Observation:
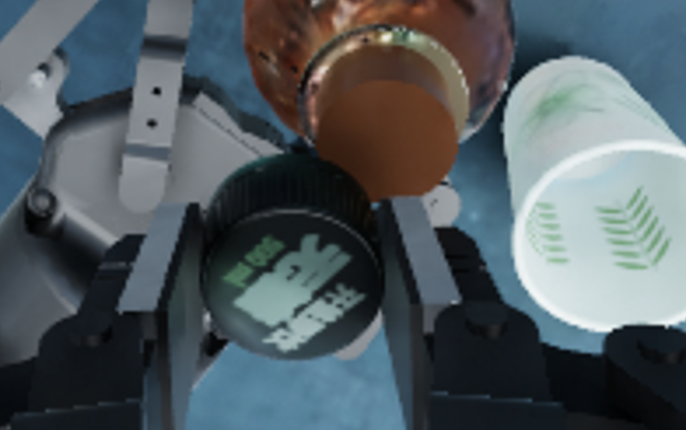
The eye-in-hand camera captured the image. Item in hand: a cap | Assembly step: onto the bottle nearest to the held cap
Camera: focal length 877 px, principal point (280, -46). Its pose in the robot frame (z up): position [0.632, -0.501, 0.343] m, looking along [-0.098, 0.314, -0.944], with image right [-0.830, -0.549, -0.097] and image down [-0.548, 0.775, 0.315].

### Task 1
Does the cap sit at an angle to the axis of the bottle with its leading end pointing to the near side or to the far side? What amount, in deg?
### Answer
2° to the far side
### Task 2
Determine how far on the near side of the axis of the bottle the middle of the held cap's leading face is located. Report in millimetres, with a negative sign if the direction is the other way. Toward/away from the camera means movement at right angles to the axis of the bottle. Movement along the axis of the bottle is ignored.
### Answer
-15
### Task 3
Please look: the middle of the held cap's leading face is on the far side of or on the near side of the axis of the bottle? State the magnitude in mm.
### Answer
15 mm to the far side
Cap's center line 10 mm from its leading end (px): (290, 264)
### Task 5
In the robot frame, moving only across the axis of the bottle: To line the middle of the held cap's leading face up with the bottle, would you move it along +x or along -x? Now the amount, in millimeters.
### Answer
6 mm -x
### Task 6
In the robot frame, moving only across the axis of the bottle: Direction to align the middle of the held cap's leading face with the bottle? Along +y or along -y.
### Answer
-y
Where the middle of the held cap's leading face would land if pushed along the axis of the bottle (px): (293, 209)
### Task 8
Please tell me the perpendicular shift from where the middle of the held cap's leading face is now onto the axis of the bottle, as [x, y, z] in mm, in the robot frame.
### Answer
[-5.7, -21.3, 0.0]
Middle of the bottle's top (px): (386, 143)
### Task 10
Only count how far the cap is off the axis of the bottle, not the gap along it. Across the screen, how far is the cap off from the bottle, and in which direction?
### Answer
16 mm to the left
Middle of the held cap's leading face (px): (290, 228)
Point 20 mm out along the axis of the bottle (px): (388, 210)
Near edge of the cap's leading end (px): (293, 152)
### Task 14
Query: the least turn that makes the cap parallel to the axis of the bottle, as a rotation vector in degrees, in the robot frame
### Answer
[-4, 3, 0]
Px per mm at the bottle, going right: 5.7
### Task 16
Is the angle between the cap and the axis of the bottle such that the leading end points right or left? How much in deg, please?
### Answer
5° left
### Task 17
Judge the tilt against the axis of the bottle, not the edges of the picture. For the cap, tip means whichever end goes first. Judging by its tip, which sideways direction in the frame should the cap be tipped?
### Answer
Right
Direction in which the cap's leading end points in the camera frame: [0.01, -0.29, 0.96]
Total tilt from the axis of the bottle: 5°
